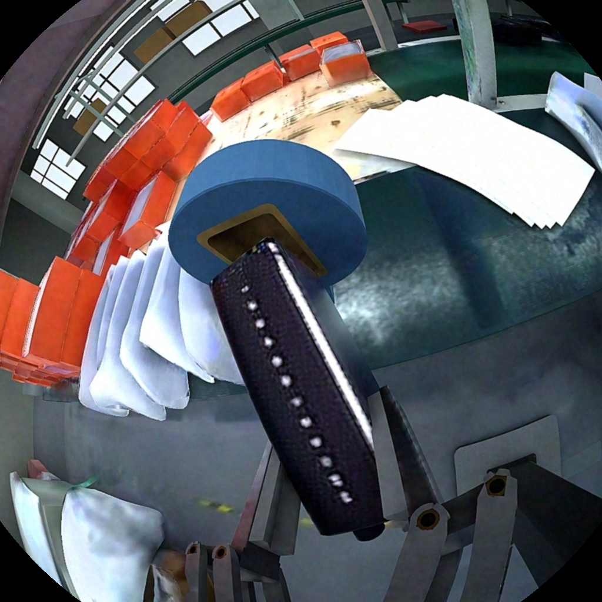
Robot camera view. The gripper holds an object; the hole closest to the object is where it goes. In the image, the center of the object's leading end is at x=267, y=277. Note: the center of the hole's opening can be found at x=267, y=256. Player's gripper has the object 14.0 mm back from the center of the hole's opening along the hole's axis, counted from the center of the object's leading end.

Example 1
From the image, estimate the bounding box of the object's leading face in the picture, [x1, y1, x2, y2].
[204, 232, 315, 306]
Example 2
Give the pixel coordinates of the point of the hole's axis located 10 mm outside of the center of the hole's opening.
x=266, y=269
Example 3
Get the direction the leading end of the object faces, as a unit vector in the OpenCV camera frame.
[-0.43, -0.82, 0.38]
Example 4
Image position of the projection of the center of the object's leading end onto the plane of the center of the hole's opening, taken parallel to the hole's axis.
x=267, y=259
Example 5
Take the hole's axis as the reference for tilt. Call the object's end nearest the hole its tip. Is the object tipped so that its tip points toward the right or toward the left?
Its tip points toward the left.
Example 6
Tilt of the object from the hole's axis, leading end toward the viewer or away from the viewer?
Away
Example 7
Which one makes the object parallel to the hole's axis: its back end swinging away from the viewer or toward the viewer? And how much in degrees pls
Away, 4°
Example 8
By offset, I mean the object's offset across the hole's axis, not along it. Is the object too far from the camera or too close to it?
Too far from the camera, by 3 mm.
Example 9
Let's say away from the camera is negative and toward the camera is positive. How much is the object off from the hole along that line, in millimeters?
-3 mm
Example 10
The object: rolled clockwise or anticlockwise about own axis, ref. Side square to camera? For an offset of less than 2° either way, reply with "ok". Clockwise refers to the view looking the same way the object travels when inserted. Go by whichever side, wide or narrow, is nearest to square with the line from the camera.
Anticlockwise
